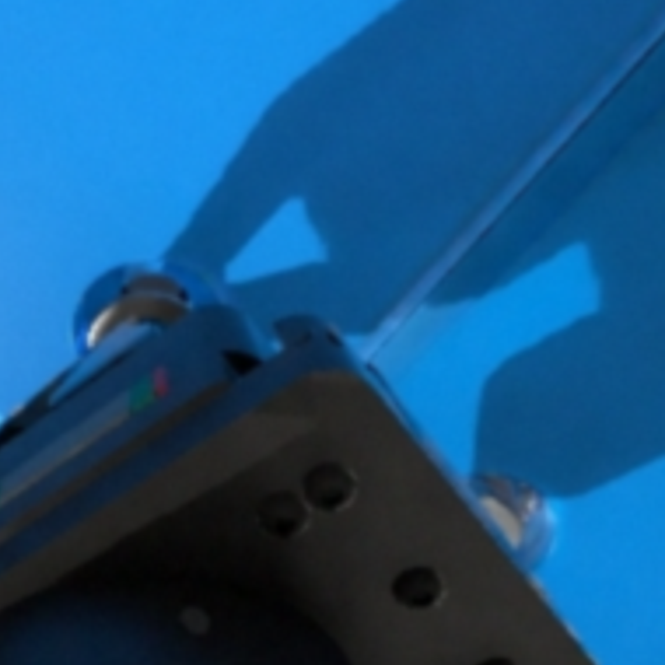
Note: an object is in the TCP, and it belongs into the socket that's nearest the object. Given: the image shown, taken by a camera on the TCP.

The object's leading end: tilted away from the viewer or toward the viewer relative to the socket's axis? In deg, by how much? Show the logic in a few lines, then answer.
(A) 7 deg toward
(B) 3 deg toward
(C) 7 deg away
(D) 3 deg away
If it were straight, the object would be seen about 27° from end-on
It's seen about 34° from end-on
Its rear end leans 34 - 27 = 7° away from the viewer, so its leading end points toward the viewer
Answer: A
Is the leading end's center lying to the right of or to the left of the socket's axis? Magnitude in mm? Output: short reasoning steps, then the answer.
Leading end at x=149, y=342, socket at x=149, y=333
Gap along the axis ≈ 5.9 mm
Pushed straight in, it lands at x=150, y=332
Its miss has a component of 0.4 px to the right
Scale that way ≈ 3.87 px/mm
Offset = 0.4 / 3.87 = 0.1 mm
Answer: right, 0.1 mm
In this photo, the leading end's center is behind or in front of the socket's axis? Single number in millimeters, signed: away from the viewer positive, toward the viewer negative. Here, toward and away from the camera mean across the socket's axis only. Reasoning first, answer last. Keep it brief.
Leading end at x=149, y=342, socket at x=149, y=333
Gap along the axis ≈ 5.9 mm
Pushed straight in, it lands at x=150, y=332
Its miss has a component of 1.5 px toward the viewer
Scale that way ≈ 3.47 px/mm
Offset = 1.5 / 3.47 = 0.4 mm
Answer: -0.4
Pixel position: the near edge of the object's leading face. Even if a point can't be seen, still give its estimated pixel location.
x=156, y=291
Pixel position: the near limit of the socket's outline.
x=159, y=261
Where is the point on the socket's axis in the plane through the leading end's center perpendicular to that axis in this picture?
x=148, y=343
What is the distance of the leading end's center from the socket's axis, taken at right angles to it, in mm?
0.5 mm
